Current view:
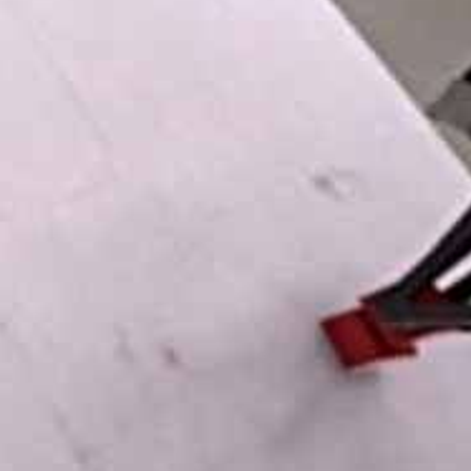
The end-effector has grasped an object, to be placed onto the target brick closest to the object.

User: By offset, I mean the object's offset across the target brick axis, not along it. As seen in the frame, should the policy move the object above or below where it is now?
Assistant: Below

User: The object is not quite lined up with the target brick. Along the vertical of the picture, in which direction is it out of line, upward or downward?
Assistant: Upward

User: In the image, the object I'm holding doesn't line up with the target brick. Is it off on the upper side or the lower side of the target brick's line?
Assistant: upper

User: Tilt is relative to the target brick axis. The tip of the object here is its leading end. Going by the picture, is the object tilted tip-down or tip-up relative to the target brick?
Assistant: tip-down

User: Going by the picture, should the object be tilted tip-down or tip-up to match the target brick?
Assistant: tip-up
